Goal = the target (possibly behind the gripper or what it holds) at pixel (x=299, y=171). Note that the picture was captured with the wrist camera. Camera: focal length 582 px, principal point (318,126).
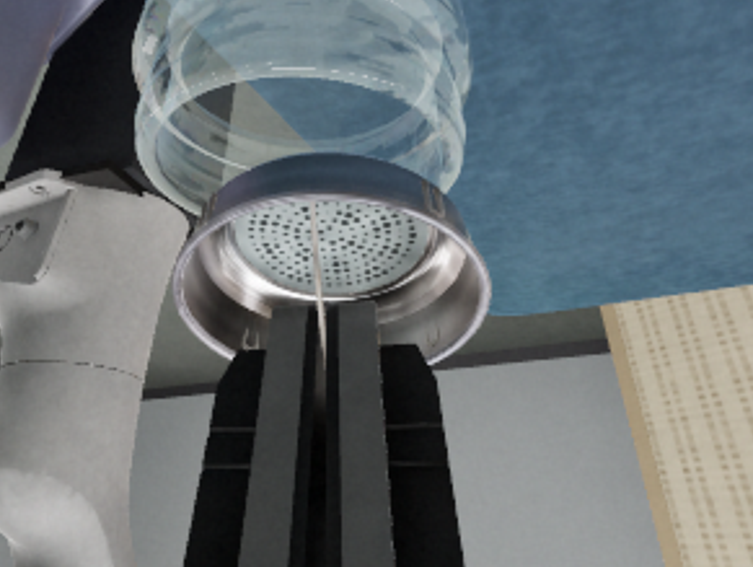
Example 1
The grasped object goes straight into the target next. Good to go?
No. Swing the grasped object's back end 15 degrees away from the camera, pivoting on its leading end. Move the grasped object 6.1 mm left and 6.8 mm towards the camera. Then guide it straight in.
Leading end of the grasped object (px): (331,234)
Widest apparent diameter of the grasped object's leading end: 238 px
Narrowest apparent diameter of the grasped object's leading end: 157 px
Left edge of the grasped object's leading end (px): (213,229)
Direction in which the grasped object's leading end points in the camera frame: [0.04, -0.63, 0.77]
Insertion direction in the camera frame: [0.02, -0.81, 0.58]
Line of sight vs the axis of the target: 59 degrees
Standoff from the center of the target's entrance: 9.1 mm
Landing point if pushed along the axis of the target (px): (331,190)
